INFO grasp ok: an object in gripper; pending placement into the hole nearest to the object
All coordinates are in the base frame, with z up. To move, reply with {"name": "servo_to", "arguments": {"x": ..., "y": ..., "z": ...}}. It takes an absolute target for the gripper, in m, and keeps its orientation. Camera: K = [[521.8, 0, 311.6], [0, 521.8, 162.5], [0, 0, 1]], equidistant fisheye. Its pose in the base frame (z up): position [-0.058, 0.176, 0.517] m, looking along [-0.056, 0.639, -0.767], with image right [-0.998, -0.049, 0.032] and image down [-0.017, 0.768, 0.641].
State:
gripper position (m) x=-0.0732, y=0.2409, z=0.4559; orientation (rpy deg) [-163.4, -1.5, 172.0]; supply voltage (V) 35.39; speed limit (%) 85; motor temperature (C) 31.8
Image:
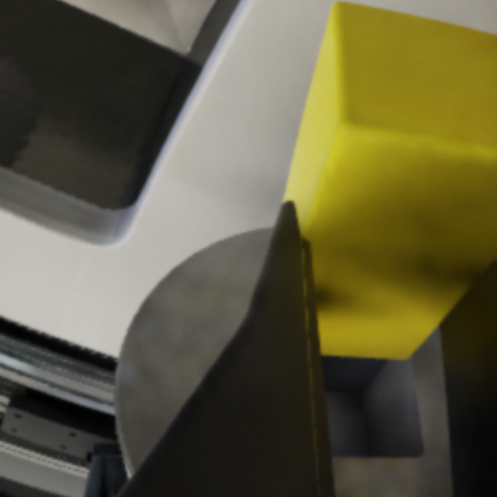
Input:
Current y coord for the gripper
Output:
0.2409 m

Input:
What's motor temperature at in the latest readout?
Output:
31.8 C

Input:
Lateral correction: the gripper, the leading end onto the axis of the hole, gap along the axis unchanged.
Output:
{"name": "servo_to", "arguments": {"x": -0.0777, "y": 0.2417, "z": 0.4709}}
